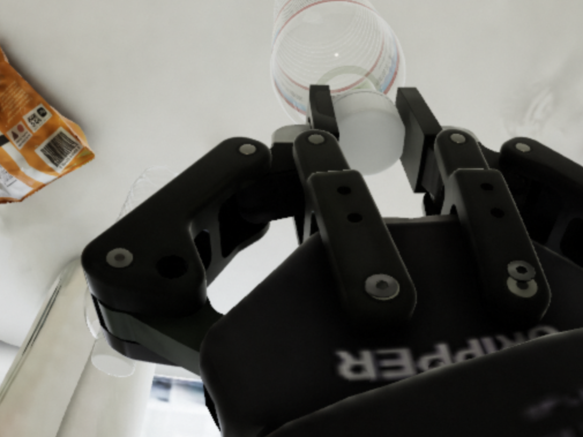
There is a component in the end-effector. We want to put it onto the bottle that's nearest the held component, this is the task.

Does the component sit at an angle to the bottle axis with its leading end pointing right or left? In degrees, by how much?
Right, 1 degree
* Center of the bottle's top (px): (347, 101)
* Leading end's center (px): (360, 123)
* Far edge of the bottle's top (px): (357, 131)
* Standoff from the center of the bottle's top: 21.5 mm
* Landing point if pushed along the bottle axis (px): (351, 99)
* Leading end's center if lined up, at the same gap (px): (355, 126)
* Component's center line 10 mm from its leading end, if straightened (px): (365, 137)
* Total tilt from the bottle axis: 1 degree
